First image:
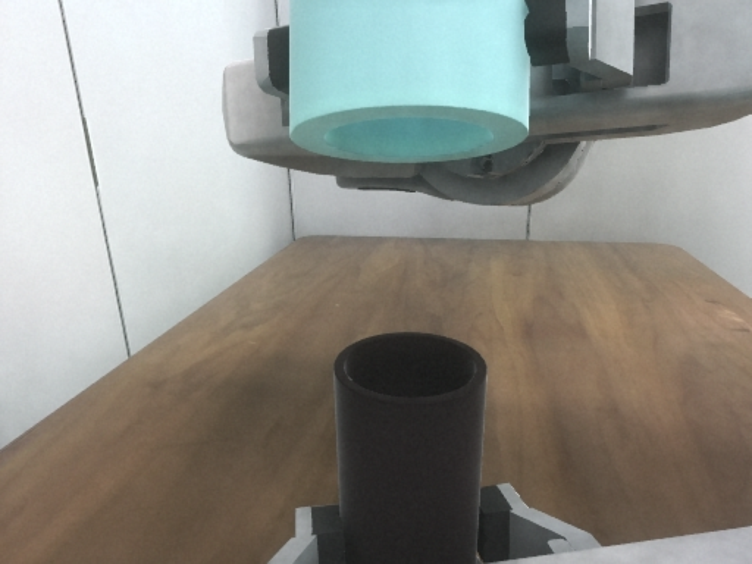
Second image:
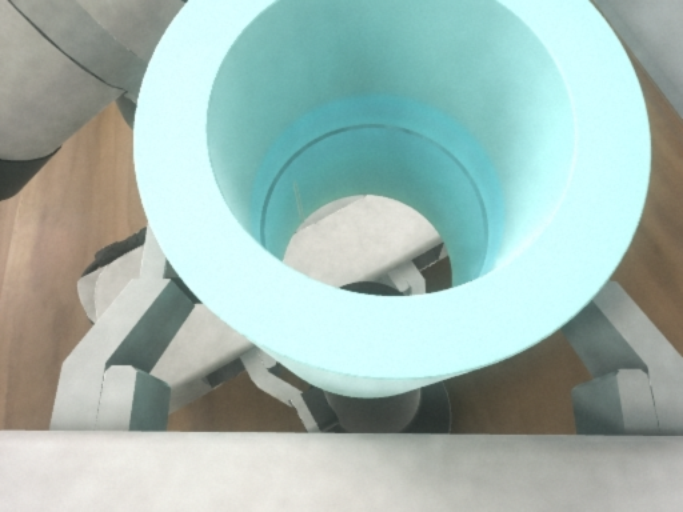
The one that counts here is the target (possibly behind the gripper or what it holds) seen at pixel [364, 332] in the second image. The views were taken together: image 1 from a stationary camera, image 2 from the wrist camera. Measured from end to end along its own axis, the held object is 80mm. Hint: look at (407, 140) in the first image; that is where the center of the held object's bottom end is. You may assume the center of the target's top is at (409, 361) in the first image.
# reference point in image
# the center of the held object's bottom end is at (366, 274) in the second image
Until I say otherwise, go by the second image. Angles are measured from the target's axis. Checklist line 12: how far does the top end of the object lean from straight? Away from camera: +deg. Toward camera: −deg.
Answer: -16°
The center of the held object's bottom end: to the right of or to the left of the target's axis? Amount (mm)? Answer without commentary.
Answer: Right, 2.9 mm
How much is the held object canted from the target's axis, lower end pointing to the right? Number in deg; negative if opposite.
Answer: -3
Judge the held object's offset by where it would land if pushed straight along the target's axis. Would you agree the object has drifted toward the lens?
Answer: Yes
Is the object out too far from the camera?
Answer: No
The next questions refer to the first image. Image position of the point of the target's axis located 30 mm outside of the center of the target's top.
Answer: (409, 262)
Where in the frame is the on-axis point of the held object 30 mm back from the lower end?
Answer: (408, 28)
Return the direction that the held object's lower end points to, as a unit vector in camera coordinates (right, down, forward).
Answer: [0.00, 1.00, 0.04]
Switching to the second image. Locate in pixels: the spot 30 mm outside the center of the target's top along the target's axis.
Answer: (359, 295)
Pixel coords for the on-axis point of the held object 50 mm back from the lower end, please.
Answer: (377, 205)
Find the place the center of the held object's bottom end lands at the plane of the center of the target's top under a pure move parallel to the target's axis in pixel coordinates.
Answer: (375, 358)
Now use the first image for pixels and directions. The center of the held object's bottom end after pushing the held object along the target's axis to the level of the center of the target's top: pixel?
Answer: (408, 345)
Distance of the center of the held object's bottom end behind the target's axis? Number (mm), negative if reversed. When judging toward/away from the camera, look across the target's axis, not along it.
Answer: 10.9
